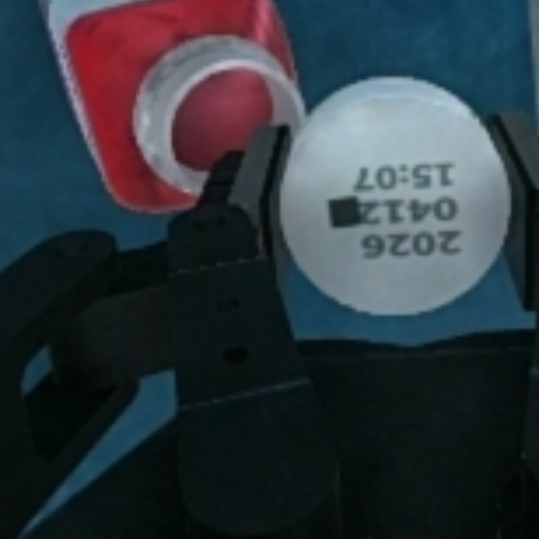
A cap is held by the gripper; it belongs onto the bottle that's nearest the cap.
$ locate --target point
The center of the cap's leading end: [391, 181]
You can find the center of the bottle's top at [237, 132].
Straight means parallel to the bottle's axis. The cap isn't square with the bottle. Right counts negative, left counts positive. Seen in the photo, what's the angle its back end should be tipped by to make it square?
-24.7°
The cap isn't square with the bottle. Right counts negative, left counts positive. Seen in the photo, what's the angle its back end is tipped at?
24.7°
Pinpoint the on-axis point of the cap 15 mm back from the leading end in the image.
[394, 205]
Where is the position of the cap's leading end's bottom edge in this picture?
[391, 281]
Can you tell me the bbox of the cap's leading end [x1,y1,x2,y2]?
[285, 76, 497, 281]
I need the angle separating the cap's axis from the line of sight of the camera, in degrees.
16.5°
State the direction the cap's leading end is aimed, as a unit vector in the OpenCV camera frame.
[0.00, -0.17, 0.99]
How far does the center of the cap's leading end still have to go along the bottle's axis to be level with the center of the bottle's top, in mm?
42.0 mm
